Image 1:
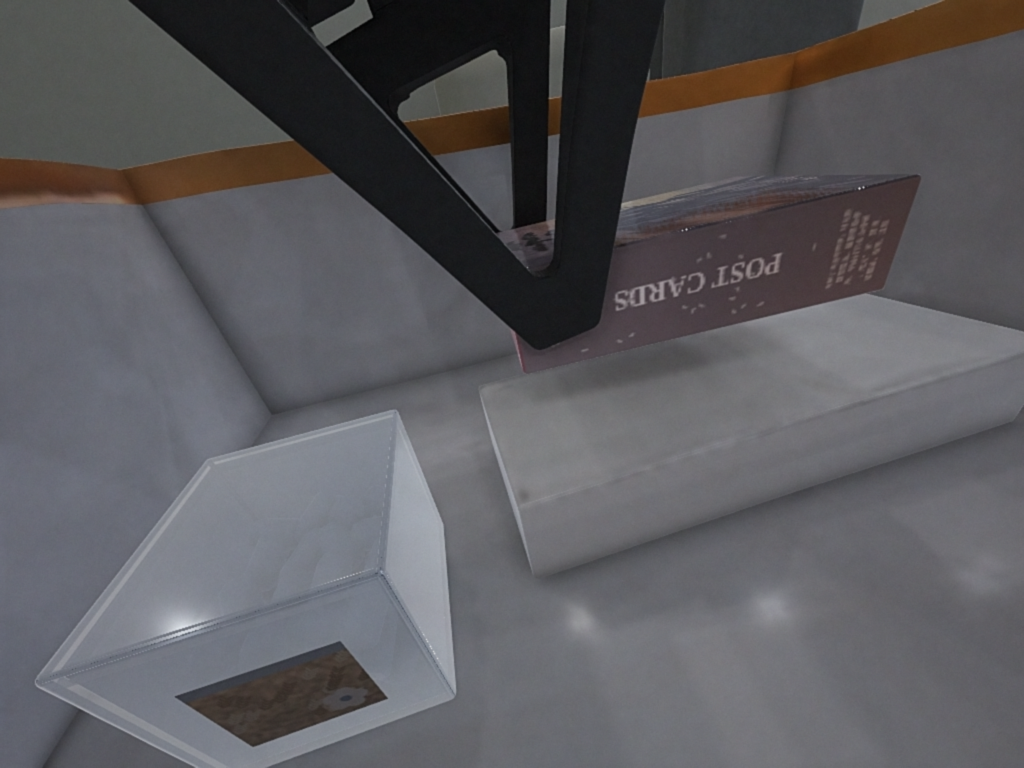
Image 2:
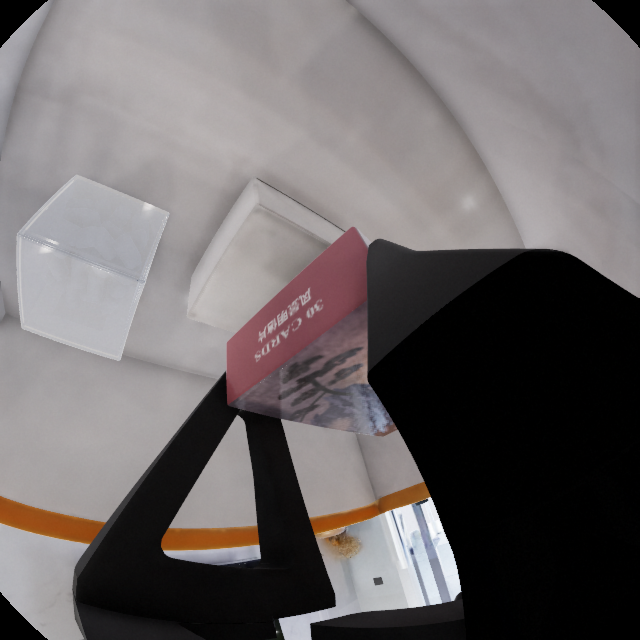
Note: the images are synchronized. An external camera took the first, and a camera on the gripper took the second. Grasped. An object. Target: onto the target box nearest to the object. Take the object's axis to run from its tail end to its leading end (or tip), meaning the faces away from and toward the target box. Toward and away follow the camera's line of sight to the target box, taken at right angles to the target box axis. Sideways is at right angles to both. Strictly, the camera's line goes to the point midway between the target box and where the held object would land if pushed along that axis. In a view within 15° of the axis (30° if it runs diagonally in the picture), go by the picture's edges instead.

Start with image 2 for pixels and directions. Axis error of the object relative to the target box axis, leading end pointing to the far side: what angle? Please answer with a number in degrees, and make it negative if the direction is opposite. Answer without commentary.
2
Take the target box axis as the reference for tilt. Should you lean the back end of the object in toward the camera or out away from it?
away
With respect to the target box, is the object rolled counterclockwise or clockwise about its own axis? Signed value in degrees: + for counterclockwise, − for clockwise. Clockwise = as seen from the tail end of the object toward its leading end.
-7
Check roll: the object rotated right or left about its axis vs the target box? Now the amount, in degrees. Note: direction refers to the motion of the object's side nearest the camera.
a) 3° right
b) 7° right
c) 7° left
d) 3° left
b
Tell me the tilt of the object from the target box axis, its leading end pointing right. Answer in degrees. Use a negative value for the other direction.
1
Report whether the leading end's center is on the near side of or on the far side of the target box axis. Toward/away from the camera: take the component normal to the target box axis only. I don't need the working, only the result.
near side
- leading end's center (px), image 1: (650, 299)
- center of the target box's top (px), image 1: (731, 364)
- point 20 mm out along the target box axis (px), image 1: (741, 299)
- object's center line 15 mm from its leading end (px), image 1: (650, 245)
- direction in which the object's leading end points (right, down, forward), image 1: [0.20, 0.84, 0.51]
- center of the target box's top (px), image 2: (360, 328)
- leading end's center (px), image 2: (364, 340)
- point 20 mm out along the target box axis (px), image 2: (374, 363)
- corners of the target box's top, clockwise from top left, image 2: (258, 201), (465, 333), (400, 380), (184, 319)
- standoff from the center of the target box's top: 21.7 mm
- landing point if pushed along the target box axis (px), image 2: (347, 299)
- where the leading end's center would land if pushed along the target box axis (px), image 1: (648, 365)
